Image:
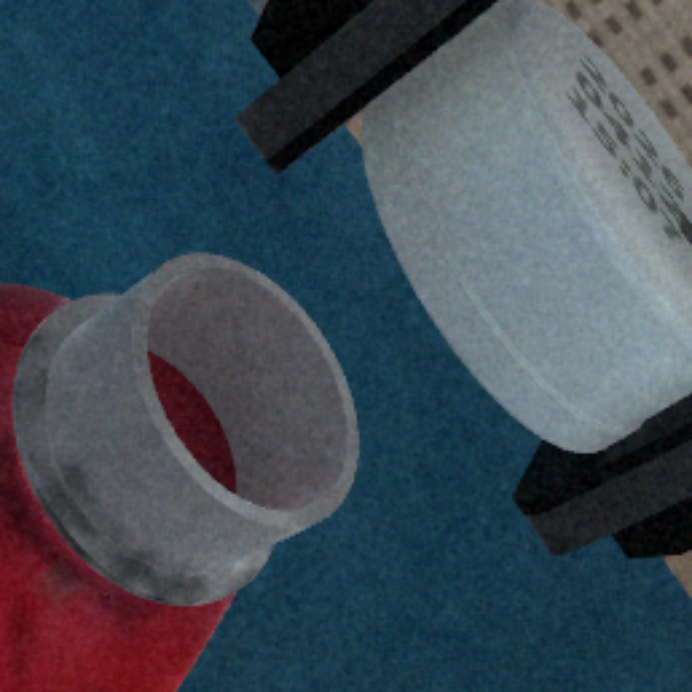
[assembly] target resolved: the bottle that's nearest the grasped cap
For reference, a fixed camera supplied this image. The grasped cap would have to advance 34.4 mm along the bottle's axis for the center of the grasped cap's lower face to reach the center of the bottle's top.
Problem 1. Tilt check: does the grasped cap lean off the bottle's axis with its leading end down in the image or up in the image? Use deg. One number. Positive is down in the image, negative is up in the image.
1

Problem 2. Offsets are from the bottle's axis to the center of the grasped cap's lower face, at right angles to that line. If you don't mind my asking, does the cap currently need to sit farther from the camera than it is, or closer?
farther

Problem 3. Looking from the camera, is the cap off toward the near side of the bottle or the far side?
Near side

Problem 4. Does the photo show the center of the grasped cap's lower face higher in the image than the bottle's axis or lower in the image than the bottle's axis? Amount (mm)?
lower, 3 mm

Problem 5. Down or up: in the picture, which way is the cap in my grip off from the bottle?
down

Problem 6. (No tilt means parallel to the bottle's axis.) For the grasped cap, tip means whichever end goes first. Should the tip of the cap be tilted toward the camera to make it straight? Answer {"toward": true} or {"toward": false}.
{"toward": false}

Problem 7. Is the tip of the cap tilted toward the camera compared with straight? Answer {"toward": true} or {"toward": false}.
{"toward": true}

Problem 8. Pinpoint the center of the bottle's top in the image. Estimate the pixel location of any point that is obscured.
(254, 384)

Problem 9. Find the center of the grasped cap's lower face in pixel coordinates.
(498, 265)

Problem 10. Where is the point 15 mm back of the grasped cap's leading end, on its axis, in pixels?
(625, 178)

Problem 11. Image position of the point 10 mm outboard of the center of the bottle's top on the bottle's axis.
(317, 345)

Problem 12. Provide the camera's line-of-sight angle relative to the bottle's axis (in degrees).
52°

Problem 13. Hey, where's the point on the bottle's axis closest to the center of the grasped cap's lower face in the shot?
(491, 233)

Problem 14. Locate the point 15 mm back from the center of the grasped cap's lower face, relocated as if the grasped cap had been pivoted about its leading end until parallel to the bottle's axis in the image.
(622, 183)

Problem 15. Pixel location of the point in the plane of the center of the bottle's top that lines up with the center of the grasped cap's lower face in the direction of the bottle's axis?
(255, 414)
